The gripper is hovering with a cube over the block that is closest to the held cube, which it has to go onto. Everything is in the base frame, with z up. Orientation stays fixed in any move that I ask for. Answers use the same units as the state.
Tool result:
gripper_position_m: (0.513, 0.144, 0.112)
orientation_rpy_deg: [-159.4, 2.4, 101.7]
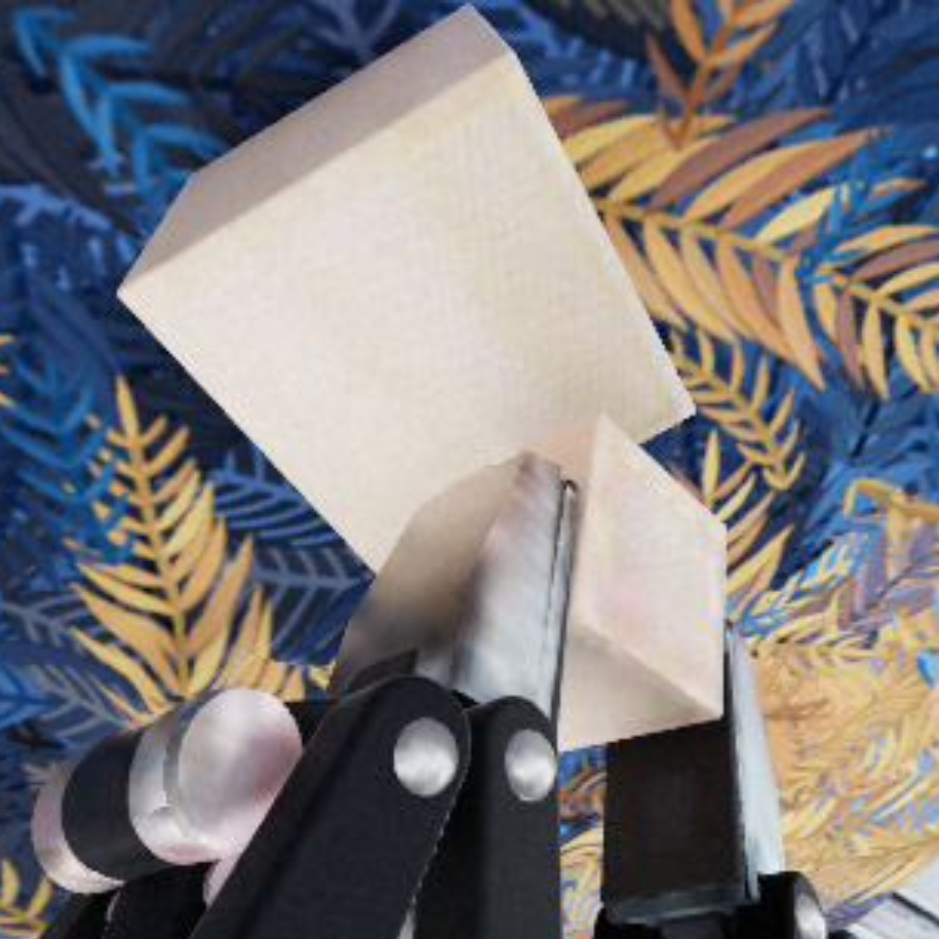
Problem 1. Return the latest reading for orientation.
[-159.4, 2.4, 101.7]
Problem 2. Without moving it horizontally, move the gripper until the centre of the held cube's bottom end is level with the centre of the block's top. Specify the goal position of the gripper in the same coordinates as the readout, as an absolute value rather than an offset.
(0.513, 0.144, 0.097)
